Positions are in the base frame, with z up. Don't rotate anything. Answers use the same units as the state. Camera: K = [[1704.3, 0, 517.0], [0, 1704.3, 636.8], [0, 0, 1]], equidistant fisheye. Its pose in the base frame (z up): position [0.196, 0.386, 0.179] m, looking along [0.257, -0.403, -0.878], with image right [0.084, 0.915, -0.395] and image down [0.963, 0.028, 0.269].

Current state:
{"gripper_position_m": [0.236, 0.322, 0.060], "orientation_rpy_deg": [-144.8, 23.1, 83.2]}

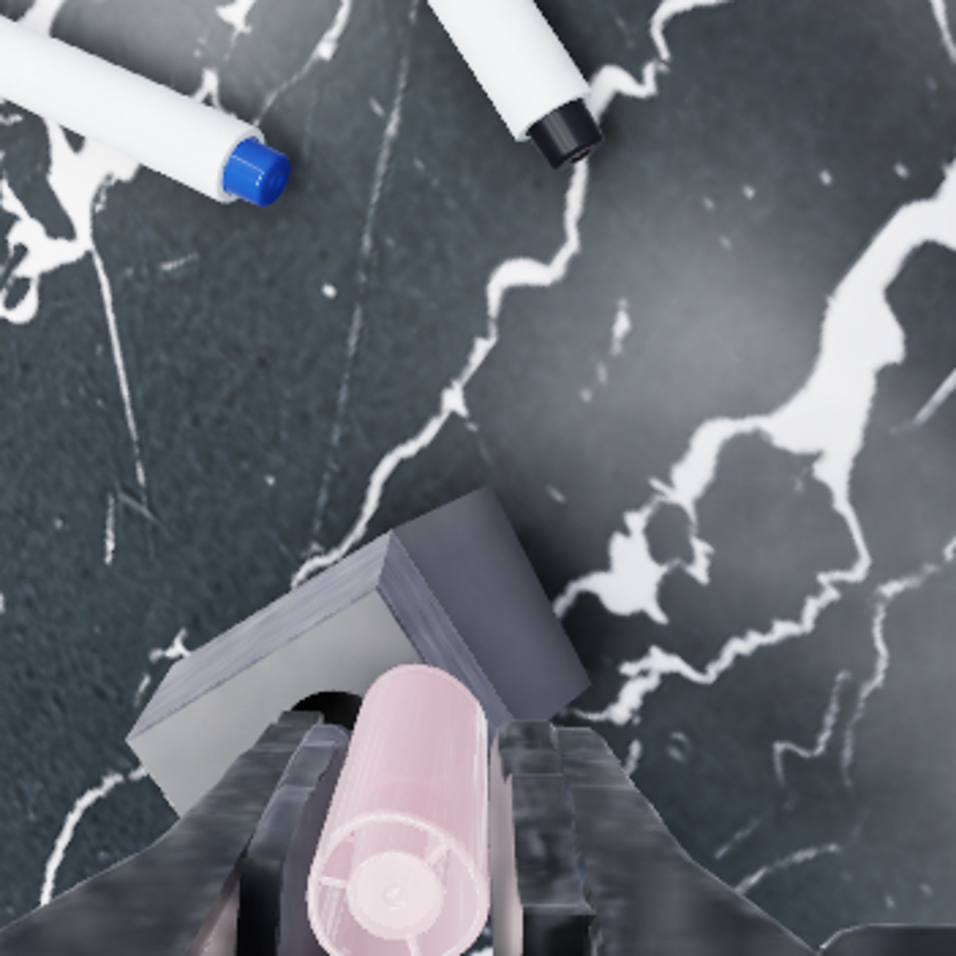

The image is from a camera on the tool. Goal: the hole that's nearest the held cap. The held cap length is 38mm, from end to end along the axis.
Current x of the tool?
0.236
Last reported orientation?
[-144.8, 23.1, 83.2]
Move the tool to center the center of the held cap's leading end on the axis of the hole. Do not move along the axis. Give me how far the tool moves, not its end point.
[0.004, -0.007, 0.003]
